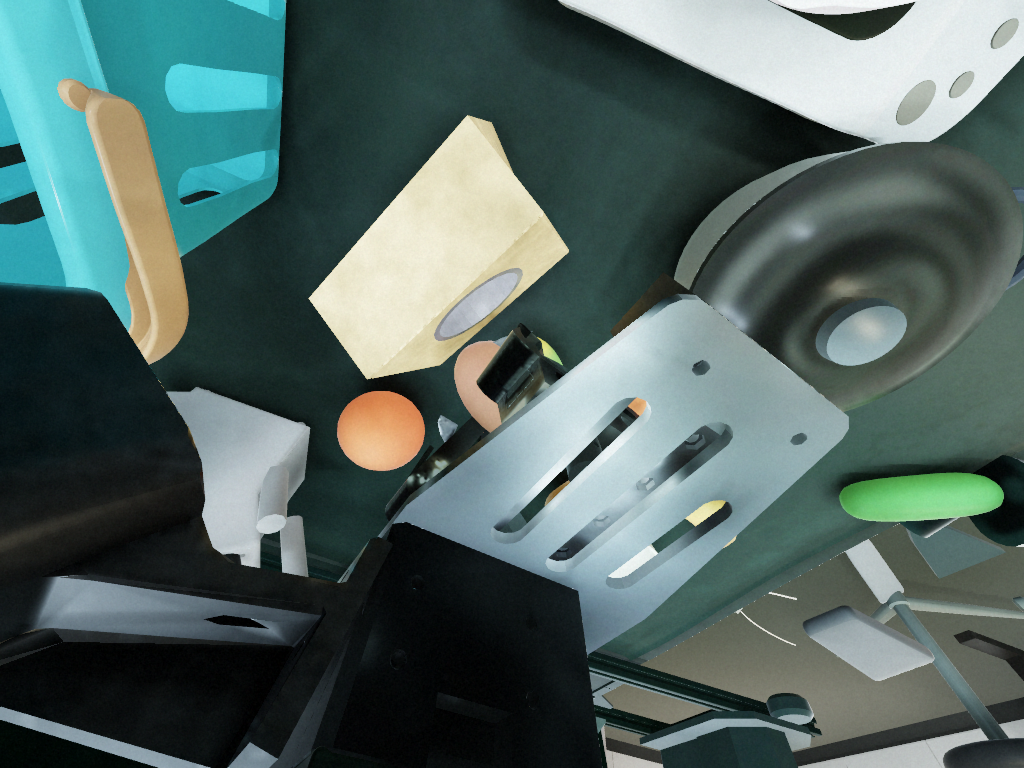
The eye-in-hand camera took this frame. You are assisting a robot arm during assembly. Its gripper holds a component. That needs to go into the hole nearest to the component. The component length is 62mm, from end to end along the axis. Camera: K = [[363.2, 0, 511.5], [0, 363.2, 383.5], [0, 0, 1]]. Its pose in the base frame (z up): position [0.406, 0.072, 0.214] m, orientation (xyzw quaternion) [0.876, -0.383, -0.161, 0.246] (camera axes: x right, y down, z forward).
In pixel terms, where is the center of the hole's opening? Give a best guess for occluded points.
(479, 306)
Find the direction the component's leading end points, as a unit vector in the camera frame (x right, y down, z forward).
[-0.75, -0.65, 0.11]
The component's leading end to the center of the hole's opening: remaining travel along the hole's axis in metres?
0.010 m
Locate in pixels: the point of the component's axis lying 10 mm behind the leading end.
(477, 365)
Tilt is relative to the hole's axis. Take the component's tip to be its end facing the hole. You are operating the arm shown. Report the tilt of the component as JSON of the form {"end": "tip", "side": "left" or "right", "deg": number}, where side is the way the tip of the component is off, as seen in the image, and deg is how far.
{"end": "tip", "side": "left", "deg": 11.9}
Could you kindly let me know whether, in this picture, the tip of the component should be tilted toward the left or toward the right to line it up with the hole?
The tip should be tilted toward the right.
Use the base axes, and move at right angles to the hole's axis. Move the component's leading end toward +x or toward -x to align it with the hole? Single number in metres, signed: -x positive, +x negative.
-0.021
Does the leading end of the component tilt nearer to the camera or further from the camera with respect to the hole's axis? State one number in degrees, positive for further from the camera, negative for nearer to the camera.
3.1
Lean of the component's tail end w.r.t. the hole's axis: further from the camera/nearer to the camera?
Nearer
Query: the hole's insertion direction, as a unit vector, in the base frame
[0.05, 0.90, -0.44]
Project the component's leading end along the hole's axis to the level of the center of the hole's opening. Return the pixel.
(450, 335)
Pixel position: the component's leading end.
(462, 352)
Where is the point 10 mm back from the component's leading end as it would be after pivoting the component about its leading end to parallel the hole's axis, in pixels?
(474, 368)
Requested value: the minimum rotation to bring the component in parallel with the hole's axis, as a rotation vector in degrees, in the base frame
[-3, -5, -11]
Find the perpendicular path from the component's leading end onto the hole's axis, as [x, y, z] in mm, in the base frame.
[21.5, -1.0, 0.3]
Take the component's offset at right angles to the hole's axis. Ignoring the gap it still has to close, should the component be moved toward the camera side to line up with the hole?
Yes
